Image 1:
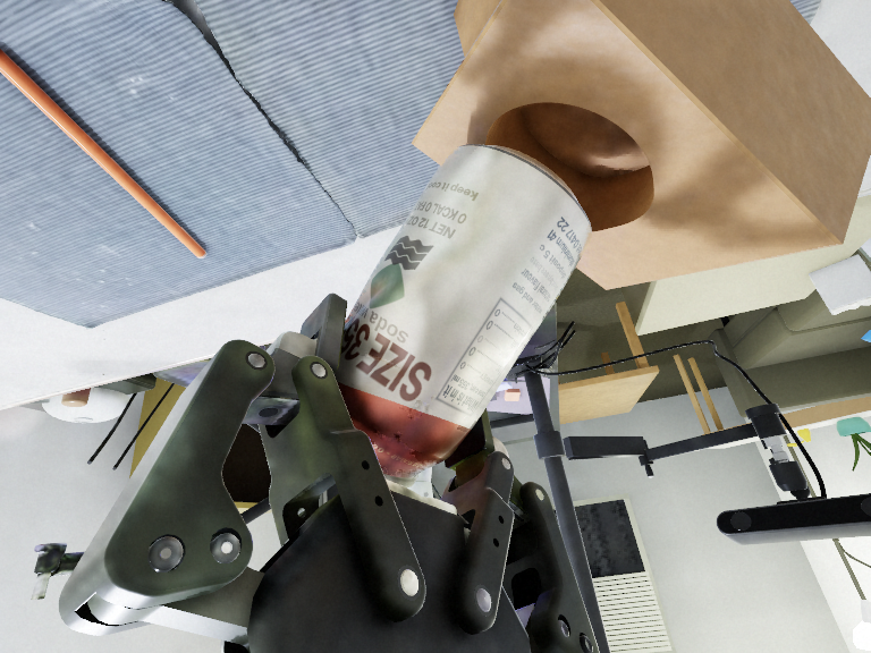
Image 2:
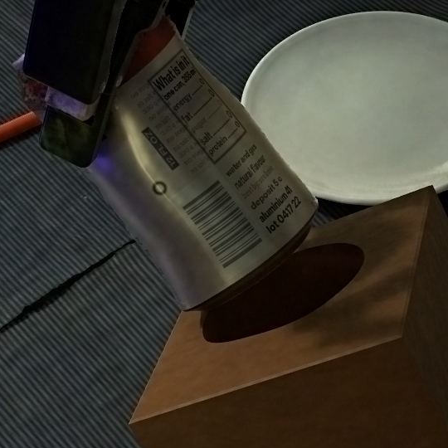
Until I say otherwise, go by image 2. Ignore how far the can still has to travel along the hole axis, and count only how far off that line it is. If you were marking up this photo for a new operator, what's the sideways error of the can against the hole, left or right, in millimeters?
Left, 3.9 mm
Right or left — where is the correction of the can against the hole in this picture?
Right
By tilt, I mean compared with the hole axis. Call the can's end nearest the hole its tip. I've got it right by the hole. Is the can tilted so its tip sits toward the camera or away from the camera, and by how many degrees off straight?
Tip toward the camera, 7°
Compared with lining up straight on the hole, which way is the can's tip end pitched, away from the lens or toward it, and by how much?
Toward the lens, 7°
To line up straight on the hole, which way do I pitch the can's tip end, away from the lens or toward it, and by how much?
Away from the lens, 7°
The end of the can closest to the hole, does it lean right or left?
It leans right.
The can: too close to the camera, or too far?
Too far
